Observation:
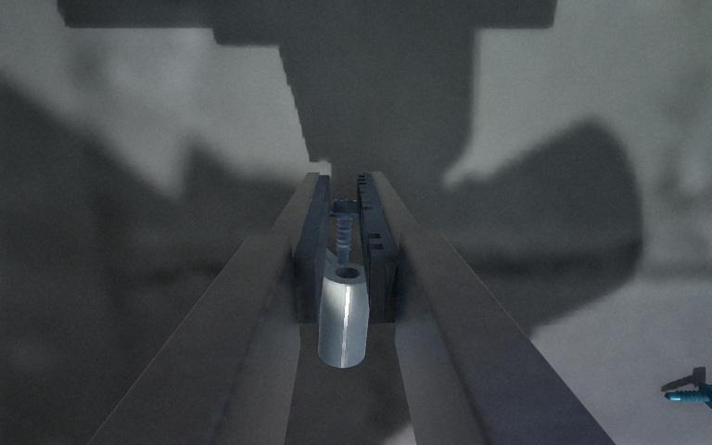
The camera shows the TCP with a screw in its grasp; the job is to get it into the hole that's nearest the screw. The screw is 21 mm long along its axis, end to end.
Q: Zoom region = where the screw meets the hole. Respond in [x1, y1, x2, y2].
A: [280, 160, 420, 300]
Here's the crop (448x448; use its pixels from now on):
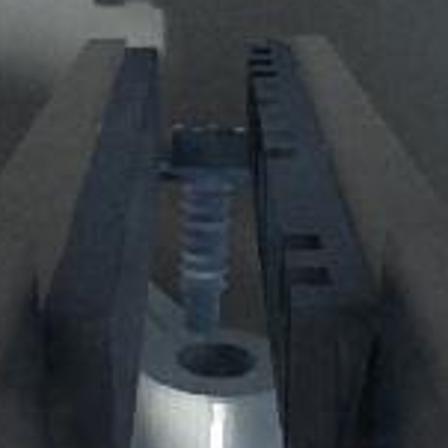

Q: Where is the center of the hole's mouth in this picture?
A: (216, 359)

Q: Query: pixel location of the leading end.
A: (199, 341)

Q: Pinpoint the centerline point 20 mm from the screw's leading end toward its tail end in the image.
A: (210, 136)

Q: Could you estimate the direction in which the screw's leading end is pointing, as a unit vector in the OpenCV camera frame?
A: [-0.06, 0.99, 0.13]

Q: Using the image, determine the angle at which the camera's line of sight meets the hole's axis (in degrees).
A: 65°

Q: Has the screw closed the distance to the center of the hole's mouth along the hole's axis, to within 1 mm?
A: Yes

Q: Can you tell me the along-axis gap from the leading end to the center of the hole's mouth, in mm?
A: 0.0 mm

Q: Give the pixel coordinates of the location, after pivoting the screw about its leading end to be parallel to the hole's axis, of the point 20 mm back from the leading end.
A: (213, 141)

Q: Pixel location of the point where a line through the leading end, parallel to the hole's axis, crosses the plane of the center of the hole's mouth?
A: (199, 341)

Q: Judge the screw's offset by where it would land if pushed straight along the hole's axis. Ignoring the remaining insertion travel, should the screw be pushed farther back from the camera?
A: No.

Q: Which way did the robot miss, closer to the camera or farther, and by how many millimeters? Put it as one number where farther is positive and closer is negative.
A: +3.8 mm

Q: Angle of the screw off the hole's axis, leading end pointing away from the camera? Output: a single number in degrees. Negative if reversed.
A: -9

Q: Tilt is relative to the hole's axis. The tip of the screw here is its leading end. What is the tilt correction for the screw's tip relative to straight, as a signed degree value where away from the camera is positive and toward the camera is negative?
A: +9°

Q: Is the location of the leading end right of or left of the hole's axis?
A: Left
